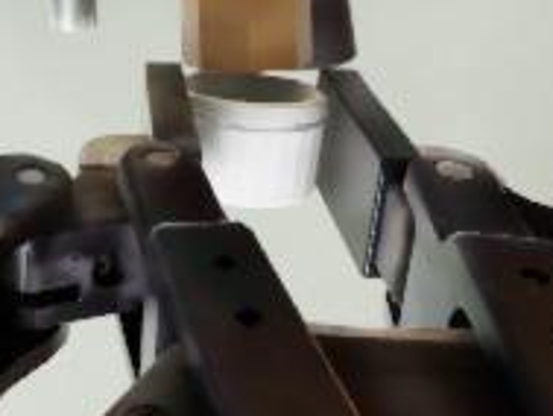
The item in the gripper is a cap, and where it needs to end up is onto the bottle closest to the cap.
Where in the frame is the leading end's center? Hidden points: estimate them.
[246, 86]

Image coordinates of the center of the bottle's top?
[246, 62]

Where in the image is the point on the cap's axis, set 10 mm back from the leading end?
[243, 137]

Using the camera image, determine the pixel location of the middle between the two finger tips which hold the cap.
[241, 111]

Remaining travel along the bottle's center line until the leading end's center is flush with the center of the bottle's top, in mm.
3.8 mm

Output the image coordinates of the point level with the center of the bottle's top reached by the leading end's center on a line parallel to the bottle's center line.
[246, 66]

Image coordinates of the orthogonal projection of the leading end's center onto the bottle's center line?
[246, 81]

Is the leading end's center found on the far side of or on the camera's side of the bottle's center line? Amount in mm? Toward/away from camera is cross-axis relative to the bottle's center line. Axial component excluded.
Can't tell exactly from this view: probably between 14.0 mm to the camera's side and 2.0 mm to the far side. A closer look or another angle would help.

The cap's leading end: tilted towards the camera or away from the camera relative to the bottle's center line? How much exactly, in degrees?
1° towards

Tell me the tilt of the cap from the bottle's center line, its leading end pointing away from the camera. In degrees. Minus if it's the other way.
-1

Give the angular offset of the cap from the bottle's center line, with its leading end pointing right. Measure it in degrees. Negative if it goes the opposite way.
6
